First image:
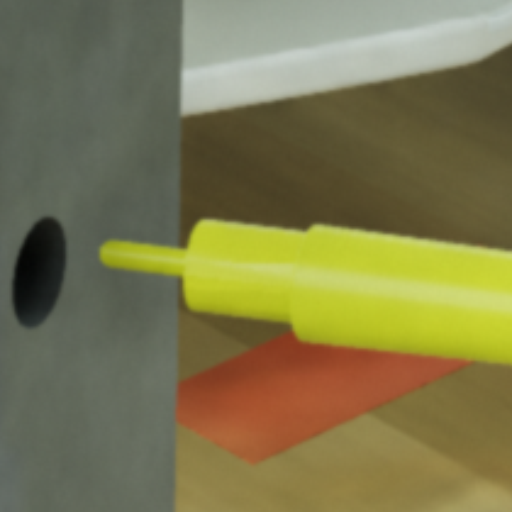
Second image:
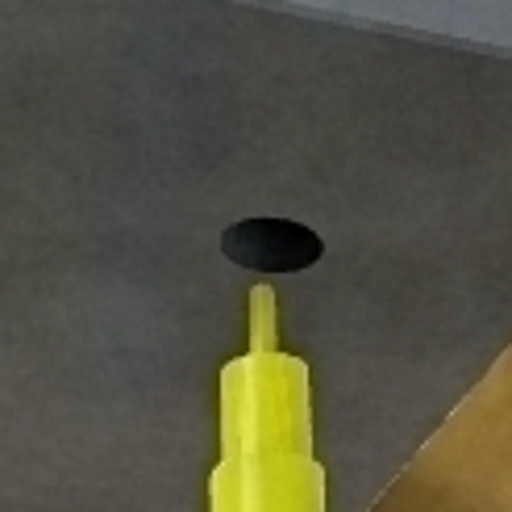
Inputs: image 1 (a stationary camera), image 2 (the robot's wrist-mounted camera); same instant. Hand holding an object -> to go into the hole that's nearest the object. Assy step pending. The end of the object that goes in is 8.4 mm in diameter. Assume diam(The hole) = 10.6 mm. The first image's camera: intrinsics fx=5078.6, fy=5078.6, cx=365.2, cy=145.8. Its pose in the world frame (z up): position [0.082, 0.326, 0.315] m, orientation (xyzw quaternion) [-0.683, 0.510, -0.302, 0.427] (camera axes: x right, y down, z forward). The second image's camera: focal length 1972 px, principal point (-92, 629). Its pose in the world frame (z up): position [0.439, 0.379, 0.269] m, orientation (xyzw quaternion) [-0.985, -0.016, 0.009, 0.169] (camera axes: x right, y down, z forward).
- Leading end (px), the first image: (99, 252)
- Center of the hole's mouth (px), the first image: (39, 272)
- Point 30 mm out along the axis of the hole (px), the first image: (330, 332)
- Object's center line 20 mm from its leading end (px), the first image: (305, 278)
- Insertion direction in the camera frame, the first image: [-0.91, -0.17, 0.38]
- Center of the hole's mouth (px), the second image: (271, 245)
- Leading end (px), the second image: (261, 285)
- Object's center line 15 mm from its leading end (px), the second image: (266, 422)
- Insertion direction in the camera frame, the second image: [0.16, -0.93, 0.33]
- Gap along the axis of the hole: 7.0 mm
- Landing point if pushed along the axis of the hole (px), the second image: (268, 224)
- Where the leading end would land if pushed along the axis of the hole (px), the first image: (32, 238)
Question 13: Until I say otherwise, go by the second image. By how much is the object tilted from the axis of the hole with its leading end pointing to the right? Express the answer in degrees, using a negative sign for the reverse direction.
-7.6
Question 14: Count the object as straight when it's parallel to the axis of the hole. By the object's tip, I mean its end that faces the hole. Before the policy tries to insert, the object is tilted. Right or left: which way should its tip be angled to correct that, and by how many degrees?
Right, 7.6 degrees
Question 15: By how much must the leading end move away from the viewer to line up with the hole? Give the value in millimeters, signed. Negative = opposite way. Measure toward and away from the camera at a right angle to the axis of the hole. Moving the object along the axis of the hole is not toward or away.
4.1
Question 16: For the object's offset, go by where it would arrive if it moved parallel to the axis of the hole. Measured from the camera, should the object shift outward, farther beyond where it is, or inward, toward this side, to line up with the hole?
Outward
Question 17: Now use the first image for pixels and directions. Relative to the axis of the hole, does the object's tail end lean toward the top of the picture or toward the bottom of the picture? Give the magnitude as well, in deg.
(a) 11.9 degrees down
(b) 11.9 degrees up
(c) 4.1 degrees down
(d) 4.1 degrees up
d
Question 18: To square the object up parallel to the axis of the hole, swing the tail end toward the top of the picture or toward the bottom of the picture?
Down
